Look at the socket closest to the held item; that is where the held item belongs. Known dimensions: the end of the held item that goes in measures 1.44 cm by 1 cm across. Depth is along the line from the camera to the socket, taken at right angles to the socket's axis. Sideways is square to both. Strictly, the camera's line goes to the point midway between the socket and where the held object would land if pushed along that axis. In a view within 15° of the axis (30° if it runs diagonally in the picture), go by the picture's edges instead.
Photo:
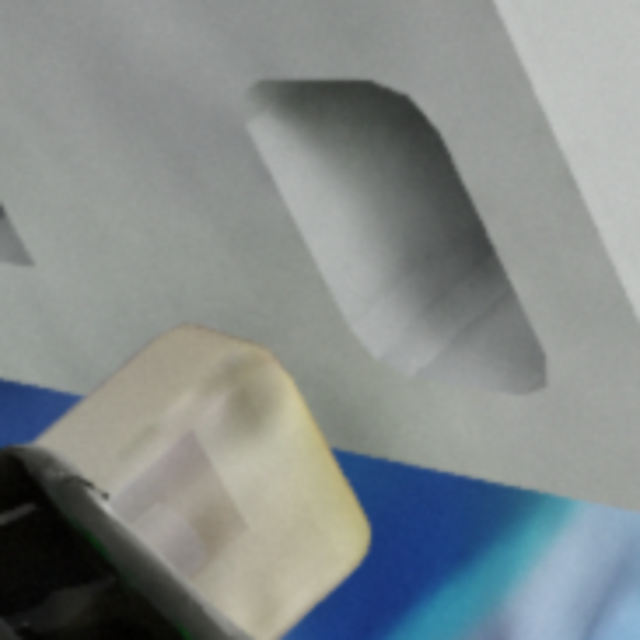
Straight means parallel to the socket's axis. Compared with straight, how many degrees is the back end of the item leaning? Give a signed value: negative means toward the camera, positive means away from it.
+5°

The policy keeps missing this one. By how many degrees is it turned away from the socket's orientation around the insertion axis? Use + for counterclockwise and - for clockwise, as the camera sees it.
-3°

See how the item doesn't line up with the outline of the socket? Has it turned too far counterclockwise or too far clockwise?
clockwise

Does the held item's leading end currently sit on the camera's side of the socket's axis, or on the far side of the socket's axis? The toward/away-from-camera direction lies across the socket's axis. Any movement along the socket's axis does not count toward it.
Far side

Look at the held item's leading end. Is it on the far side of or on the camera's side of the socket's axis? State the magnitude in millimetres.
Far side, 8.3 mm

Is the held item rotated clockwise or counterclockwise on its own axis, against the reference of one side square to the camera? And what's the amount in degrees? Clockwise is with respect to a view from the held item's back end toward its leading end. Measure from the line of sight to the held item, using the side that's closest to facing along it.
Clockwise, 34°
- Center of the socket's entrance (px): (391, 237)
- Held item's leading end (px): (286, 422)
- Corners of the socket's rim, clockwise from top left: (222, 79), (414, 80), (568, 403), (371, 371)
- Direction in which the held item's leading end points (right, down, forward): [0.73, -0.61, 0.29]
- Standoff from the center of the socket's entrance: 7.1 mm
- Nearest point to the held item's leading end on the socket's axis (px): (297, 322)
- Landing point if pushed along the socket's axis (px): (375, 340)
